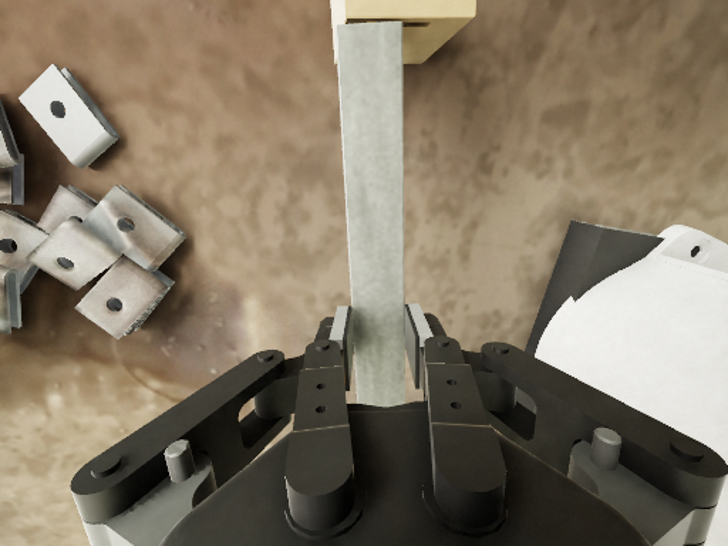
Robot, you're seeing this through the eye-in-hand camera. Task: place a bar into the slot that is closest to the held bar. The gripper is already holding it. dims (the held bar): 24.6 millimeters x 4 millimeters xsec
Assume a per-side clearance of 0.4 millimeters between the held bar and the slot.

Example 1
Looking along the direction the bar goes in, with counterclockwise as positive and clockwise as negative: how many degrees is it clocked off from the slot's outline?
8°
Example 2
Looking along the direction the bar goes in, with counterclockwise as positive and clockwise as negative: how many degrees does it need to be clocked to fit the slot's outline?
-8°
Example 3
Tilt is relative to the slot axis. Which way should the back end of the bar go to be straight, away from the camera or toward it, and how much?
Away from the camera, 2 degrees.
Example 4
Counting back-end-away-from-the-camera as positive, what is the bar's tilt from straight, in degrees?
-2 degrees
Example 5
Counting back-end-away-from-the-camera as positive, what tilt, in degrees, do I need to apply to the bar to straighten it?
2 degrees
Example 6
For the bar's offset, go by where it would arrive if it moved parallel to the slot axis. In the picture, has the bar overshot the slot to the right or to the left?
It has overshot to the left.
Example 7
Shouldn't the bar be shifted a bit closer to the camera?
No
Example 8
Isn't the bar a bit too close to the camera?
Yes
